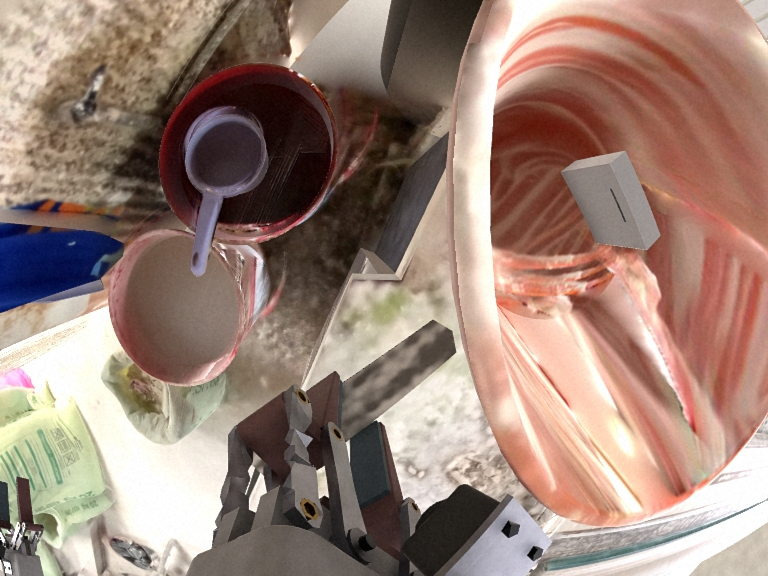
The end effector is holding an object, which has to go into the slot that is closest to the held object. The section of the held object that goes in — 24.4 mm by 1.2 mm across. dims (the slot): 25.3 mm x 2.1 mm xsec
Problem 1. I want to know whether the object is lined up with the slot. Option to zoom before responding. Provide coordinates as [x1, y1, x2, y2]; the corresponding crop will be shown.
[370, 90, 750, 470]
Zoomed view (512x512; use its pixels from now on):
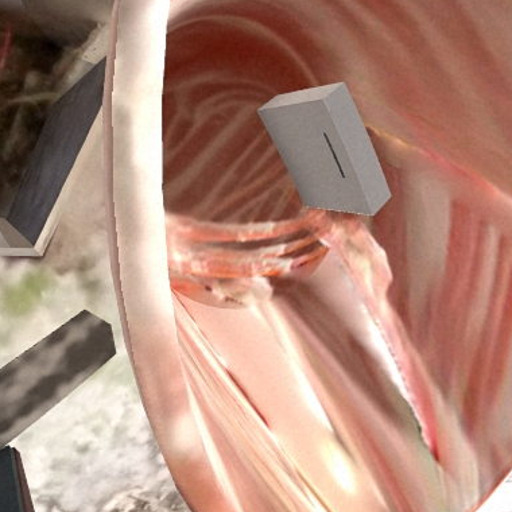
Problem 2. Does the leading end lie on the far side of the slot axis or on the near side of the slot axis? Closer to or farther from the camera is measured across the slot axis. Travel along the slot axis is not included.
Near side
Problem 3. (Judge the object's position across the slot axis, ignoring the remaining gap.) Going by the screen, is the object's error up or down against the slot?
The error is up on the screen.
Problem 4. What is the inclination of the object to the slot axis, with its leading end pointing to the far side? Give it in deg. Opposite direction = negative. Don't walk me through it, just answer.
5
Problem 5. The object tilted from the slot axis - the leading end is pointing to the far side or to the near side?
Far side
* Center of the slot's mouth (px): [334, 155]
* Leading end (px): [110, 324]
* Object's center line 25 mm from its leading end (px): [62, 362]
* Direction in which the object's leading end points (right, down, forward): [0.79, -0.60, 0.07]
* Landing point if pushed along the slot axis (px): [328, 144]
